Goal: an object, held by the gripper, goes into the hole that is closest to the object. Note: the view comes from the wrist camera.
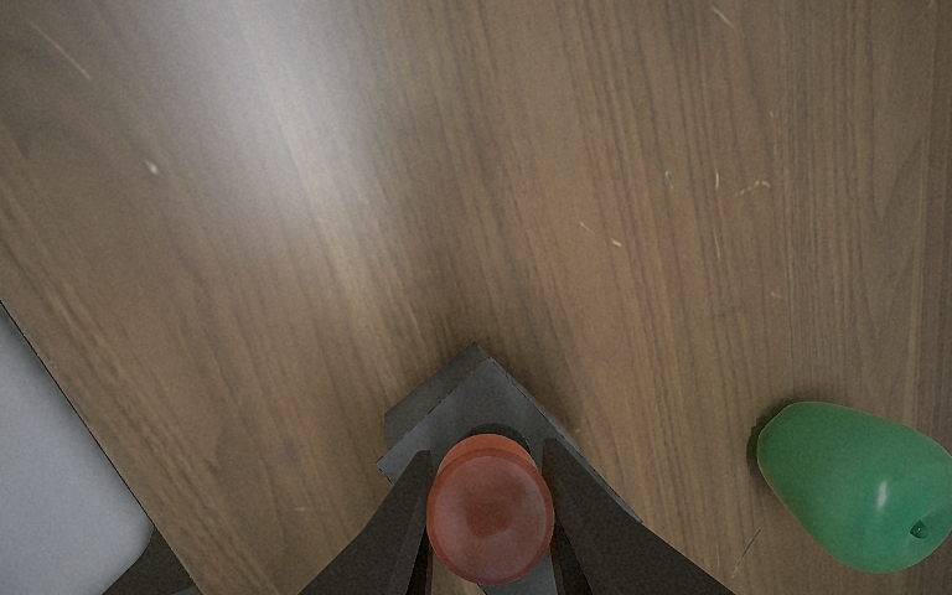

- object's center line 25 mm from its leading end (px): (490, 516)
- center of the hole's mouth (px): (493, 467)
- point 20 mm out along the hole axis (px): (495, 478)
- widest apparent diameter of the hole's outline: 91 px
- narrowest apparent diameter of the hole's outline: 86 px
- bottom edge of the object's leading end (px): (488, 546)
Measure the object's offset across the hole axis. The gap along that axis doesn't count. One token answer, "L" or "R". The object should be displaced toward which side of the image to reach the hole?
R
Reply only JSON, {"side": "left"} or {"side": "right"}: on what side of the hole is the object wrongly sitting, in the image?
{"side": "left"}
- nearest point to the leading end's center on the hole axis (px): (498, 488)
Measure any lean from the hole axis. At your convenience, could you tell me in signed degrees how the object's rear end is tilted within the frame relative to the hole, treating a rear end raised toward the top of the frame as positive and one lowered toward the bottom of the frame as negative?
-2°
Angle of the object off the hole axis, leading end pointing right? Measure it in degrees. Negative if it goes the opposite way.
+1
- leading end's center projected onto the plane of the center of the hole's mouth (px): (484, 468)
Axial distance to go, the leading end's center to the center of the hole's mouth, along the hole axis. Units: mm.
Can't tell exactly from nearly end-on: roughly 19 to 36 mm. A side view would help.
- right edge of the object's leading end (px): (541, 488)
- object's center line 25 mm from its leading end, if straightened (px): (491, 512)
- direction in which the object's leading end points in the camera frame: [0.01, 0.18, 0.98]
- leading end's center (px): (488, 488)
